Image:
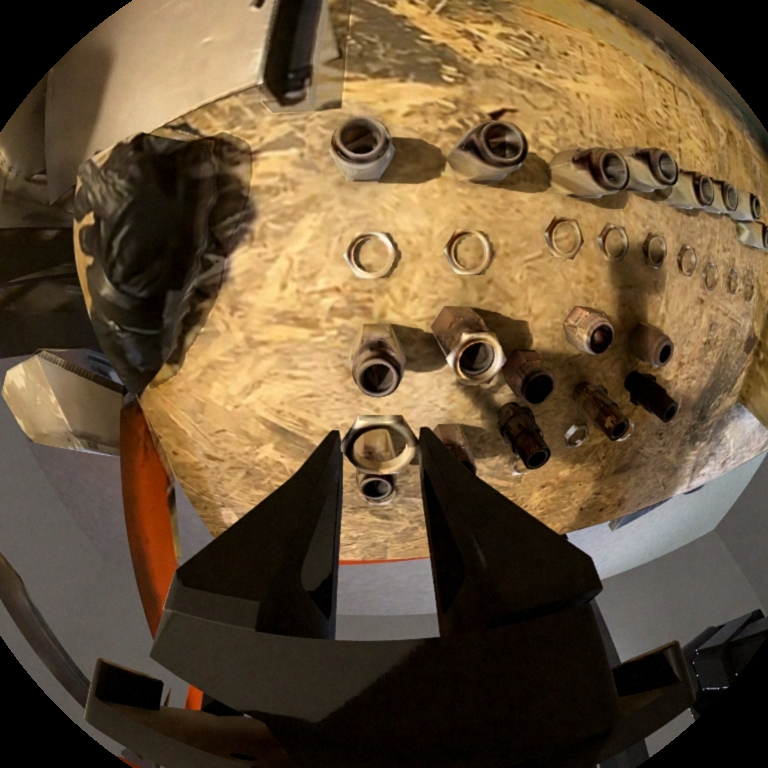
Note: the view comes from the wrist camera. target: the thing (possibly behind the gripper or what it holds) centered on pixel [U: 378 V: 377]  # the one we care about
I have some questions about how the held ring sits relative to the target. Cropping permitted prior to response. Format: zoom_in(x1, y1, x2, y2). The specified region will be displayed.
zoom_in(290, 330, 470, 510)
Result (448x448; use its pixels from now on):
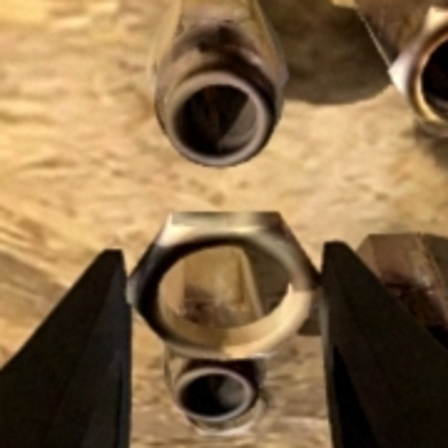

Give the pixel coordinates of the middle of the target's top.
(219, 119)

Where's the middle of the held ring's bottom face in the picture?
(224, 281)

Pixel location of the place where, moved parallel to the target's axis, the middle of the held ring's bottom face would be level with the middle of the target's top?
(217, 145)

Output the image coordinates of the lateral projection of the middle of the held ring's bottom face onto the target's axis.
(227, 251)

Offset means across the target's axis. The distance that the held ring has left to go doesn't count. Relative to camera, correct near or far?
Near

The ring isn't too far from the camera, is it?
Yes, it is.
